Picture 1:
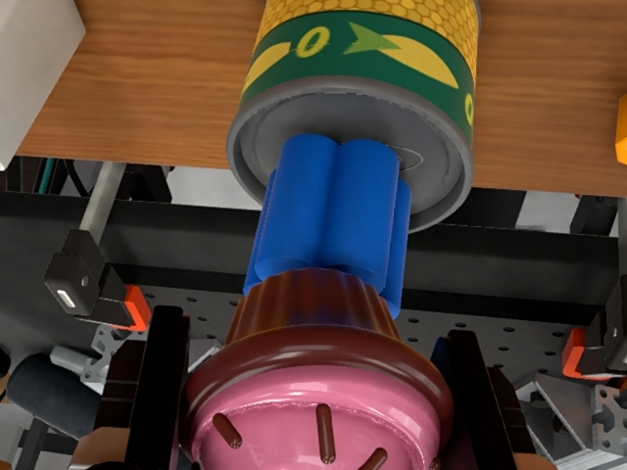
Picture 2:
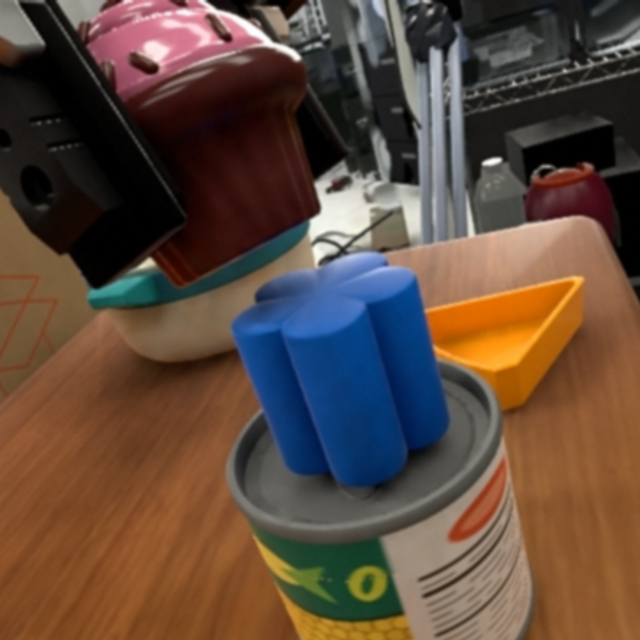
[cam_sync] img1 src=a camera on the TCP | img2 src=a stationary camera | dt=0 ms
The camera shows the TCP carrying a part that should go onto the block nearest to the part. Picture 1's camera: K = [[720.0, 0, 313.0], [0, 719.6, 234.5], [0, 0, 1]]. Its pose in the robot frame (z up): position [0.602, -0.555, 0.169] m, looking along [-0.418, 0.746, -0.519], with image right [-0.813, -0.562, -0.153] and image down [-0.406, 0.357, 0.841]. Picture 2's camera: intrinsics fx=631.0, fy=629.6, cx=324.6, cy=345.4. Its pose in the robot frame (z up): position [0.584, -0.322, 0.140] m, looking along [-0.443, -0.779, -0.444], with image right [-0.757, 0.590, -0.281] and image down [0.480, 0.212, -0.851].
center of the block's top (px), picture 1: [320, 298]
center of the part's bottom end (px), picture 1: [311, 319]
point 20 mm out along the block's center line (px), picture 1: [306, 378]
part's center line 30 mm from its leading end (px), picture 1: [315, 443]
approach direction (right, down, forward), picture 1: [0.15, -0.84, 0.52]
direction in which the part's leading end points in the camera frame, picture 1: [-0.03, -0.68, 0.74]
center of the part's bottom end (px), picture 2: [251, 251]
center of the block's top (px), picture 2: [320, 291]
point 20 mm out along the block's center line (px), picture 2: [290, 196]
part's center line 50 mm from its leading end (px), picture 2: [120, 12]
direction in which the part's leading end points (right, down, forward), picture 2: [0.47, 0.87, 0.17]
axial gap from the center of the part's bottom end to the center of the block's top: 11.0 mm
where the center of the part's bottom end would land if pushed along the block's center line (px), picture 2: [268, 299]
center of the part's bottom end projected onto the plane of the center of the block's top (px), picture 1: [319, 274]
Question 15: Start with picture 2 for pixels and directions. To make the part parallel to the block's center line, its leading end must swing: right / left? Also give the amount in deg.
left, 9°
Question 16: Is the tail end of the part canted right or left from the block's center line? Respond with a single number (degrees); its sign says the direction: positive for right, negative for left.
-9
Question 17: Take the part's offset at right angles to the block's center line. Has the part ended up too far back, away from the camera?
Yes
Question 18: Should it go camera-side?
Yes.
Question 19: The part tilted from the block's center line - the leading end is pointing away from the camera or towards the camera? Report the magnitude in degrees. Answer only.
towards, 16°
